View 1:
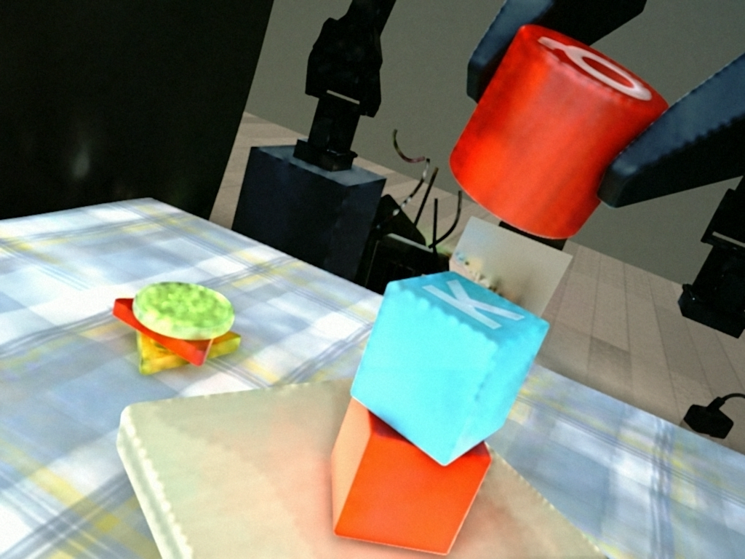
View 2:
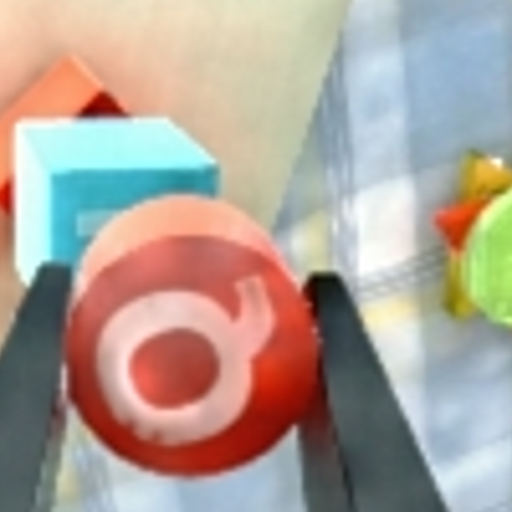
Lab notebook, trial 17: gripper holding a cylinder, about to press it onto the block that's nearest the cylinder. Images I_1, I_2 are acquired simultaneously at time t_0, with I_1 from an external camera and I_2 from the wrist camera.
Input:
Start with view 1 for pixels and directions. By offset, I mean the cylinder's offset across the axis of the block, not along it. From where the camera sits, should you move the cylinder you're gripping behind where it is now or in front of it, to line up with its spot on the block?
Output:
Behind

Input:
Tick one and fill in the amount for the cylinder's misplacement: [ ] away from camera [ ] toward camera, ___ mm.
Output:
Toward camera, 3.0 mm

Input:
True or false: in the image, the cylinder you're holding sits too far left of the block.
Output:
True

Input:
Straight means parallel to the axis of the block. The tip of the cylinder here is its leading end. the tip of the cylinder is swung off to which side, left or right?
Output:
left

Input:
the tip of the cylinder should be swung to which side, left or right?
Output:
right

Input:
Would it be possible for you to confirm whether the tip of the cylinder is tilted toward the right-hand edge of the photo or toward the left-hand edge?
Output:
It is tilted toward the left-hand edge.

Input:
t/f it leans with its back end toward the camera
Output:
true

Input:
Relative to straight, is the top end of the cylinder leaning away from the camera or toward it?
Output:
It leans 14 degrees toward the camera.
